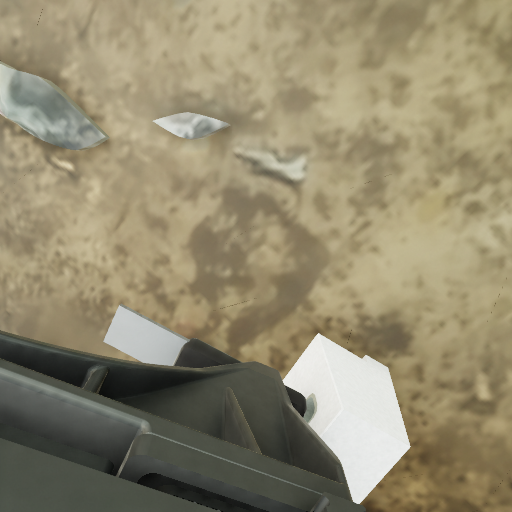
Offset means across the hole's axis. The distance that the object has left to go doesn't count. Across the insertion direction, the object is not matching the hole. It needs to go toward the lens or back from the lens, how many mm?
Back from the lens, 3 mm.
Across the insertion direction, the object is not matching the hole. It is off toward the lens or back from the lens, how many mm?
Toward the lens, 3 mm.
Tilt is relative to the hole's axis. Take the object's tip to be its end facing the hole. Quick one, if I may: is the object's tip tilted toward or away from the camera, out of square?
Toward
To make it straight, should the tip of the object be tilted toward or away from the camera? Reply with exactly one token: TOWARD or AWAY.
AWAY
